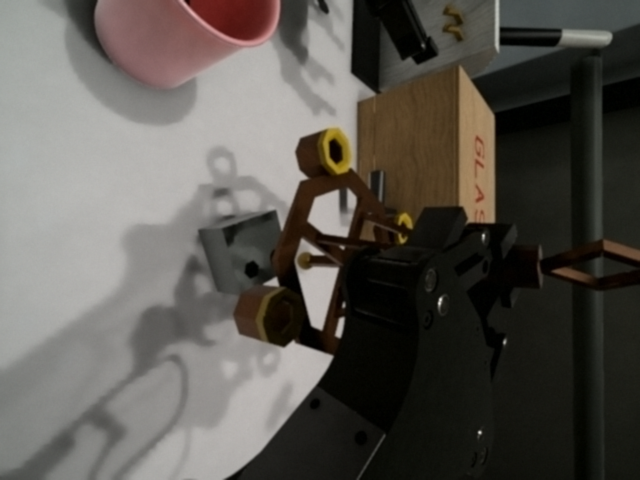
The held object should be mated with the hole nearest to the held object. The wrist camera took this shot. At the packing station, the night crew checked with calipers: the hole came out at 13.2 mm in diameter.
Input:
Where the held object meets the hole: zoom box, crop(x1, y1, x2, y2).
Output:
crop(230, 180, 360, 310)
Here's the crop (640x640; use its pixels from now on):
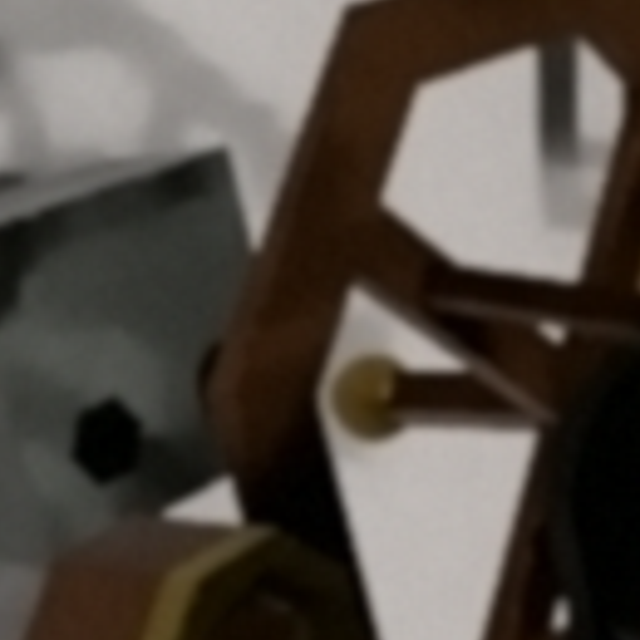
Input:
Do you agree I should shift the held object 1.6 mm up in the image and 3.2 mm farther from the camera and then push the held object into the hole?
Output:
Yes. It's already straight, so go ahead.
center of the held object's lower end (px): [342, 396]
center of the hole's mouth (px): [230, 380]
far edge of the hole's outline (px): [263, 381]
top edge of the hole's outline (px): [233, 336]
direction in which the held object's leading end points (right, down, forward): [-0.76, 0.03, 0.65]
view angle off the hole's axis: 41°
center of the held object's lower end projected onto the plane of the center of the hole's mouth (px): [214, 389]
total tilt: 1°
